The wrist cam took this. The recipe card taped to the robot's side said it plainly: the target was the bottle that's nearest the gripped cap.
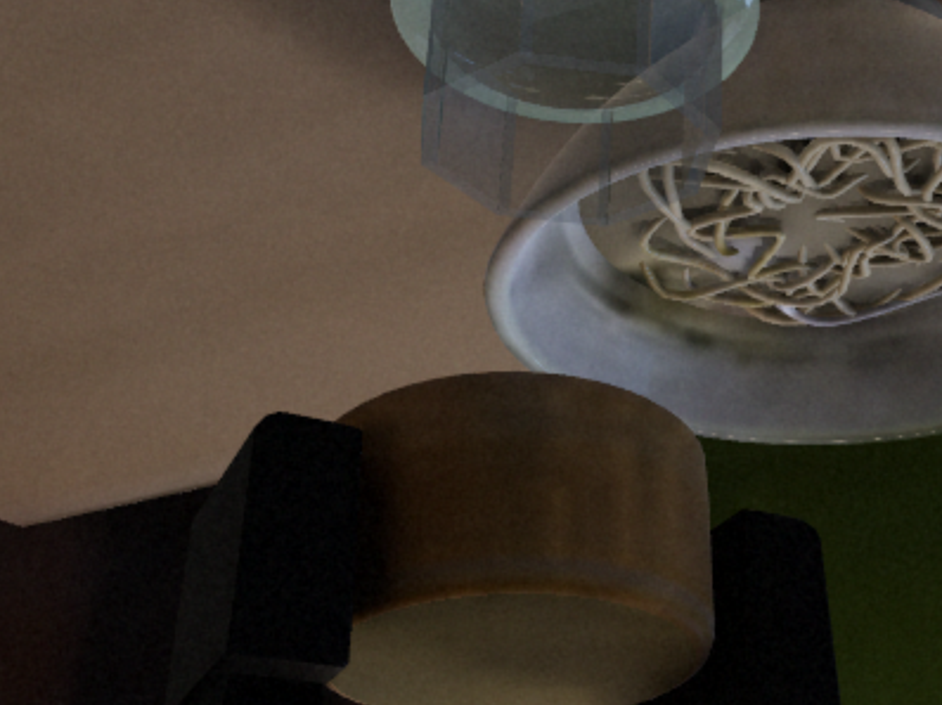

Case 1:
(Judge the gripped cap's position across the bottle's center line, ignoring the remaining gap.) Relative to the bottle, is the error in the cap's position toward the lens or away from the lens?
Away from the lens
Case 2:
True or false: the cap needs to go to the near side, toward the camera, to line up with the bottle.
True
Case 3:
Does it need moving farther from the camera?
No.
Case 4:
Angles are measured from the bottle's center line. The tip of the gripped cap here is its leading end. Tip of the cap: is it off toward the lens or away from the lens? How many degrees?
Away from the lens, 8°
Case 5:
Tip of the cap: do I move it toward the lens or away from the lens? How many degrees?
Toward the lens, 8°
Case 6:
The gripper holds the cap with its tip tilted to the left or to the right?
The tip is tilted to the left.
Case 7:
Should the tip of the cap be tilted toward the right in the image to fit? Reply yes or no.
yes
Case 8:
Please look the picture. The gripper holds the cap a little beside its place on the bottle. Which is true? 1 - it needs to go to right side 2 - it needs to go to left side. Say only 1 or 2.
1
